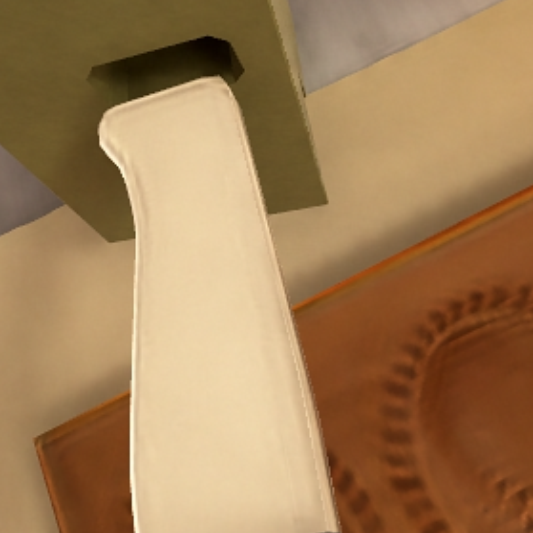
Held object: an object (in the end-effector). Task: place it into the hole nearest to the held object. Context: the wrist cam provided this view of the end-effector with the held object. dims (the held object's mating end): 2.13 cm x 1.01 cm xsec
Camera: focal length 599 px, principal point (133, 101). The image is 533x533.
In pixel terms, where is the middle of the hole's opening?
(165, 75)

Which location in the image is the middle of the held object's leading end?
(168, 102)

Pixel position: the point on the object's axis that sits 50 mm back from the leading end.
(215, 475)

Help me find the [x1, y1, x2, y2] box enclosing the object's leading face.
[105, 69, 232, 131]

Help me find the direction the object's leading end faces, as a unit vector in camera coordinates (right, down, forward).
[-0.06, -0.74, 0.67]

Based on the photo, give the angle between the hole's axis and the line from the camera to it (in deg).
51.9 degrees

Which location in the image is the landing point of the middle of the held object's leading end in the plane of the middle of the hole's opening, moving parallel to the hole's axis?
(166, 74)

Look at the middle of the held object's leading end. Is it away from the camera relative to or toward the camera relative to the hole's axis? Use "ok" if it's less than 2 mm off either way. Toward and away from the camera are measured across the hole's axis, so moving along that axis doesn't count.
ok

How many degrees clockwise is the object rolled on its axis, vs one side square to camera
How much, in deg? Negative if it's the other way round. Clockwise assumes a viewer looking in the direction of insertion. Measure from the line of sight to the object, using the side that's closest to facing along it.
-15.3

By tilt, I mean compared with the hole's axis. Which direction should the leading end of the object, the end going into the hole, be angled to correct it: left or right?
right

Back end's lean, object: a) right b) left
a

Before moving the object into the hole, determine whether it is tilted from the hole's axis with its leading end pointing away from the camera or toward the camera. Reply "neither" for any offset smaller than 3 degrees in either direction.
away

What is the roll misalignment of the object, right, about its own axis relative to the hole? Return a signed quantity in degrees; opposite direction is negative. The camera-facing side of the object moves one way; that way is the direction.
-0.9

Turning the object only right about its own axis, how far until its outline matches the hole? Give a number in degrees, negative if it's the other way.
0.9
